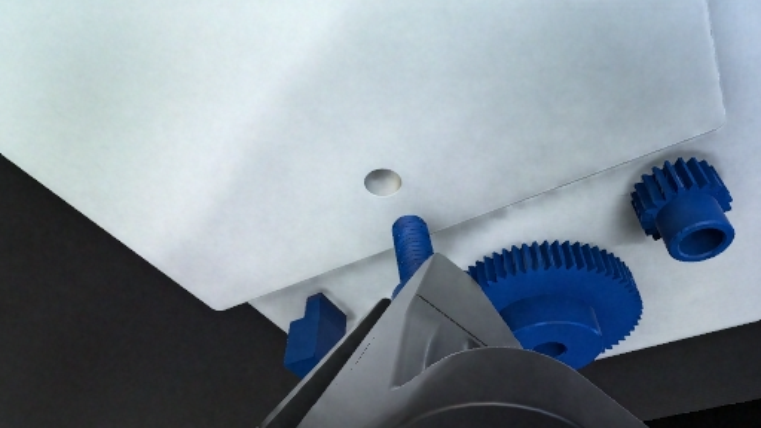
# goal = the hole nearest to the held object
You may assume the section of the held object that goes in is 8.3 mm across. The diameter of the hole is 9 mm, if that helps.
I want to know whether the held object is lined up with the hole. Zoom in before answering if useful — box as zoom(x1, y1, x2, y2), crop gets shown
zoom(320, 140, 480, 300)
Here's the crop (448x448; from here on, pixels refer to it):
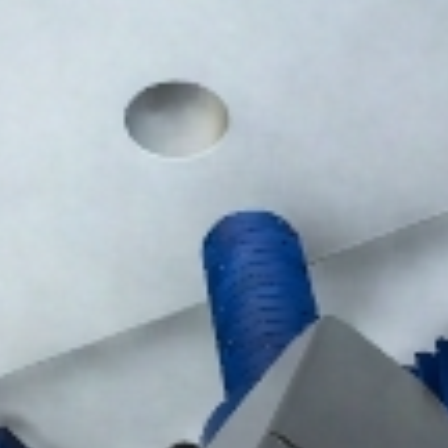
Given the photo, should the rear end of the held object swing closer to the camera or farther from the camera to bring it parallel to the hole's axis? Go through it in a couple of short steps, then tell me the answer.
Leading end at (251, 247)
10 mm back along its center line: (267, 332)
If it were straight, that would be at (253, 341)
The difference has a component of 7.9 px closer to the camera
At about 8.22 px/mm, that's 7.9 / 8.22 = 1.0 mm
Its rear end leans asin(1.0 / 10) = 6° that way, so its leading end points farther from the camera
=> Farther
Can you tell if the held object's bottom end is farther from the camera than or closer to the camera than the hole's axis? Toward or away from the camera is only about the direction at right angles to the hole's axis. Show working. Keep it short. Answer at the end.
Leading end at (251, 247), hole at (176, 121)
Gap along the axis ≈ 13.3 mm
Pushed straight in, it lands at (248, 137)
Its miss has a component of 16.2 px farther from the camera
Scale that way ≈ 8.33 px/mm
Offset = 16.2 / 8.33 = 1.9 mm
=> Farther
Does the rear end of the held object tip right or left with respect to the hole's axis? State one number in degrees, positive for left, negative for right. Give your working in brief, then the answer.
Leading end at (251, 247)
10 mm back along its center line: (267, 332)
If it were straight, that would be at (253, 341)
The difference has a component of 13.8 px right
At about 12.85 px/mm, that's 13.8 / 12.85 = 1.1 mm
Its rear end leans asin(1.1 / 10) = 6° that way, so its leading end points left
=> -6
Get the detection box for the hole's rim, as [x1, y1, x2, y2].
[126, 83, 227, 158]
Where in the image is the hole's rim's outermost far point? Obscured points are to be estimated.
(177, 159)
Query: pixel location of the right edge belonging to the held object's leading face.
(301, 244)
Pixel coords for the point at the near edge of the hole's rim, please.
(175, 82)
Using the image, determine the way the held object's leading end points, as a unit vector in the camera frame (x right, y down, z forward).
[-0.09, -0.64, 0.76]
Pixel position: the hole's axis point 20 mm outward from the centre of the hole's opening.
(172, 292)
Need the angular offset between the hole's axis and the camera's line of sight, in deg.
42°
